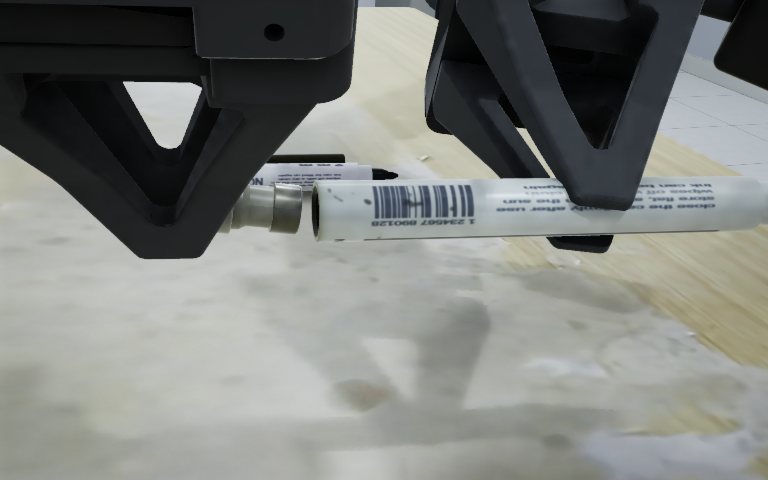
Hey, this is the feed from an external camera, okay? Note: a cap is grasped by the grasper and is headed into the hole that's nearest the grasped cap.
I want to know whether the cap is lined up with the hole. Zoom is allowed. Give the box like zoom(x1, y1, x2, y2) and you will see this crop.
zoom(240, 140, 380, 280)
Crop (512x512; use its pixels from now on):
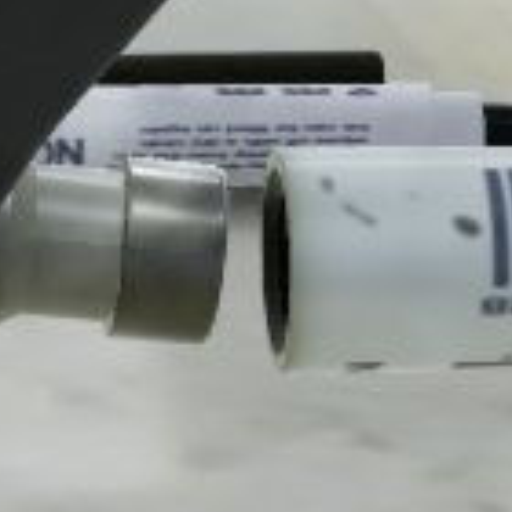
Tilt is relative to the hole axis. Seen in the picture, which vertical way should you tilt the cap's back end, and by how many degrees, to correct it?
Down, 7°
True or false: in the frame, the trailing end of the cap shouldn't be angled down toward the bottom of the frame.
False
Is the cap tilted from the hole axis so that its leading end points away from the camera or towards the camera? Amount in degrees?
away, 1°
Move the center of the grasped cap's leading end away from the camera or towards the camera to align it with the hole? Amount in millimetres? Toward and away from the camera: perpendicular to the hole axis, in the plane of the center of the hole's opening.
0 mm
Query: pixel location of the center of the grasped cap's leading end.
(213, 257)
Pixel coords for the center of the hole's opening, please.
(275, 261)
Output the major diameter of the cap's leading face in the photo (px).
181 px
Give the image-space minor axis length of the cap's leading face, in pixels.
25 px
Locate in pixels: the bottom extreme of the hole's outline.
(277, 357)
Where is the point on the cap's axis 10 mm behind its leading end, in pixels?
(55, 241)
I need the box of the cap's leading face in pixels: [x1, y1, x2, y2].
[198, 166, 229, 347]
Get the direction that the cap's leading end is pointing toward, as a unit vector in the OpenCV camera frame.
[0.97, 0.09, 0.24]
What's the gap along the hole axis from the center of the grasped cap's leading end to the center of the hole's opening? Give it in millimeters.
4 mm
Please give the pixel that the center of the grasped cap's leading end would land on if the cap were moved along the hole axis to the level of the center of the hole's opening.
(276, 256)
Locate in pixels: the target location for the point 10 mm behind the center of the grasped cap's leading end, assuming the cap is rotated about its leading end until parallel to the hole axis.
(55, 260)
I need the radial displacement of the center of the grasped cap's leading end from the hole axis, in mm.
1 mm
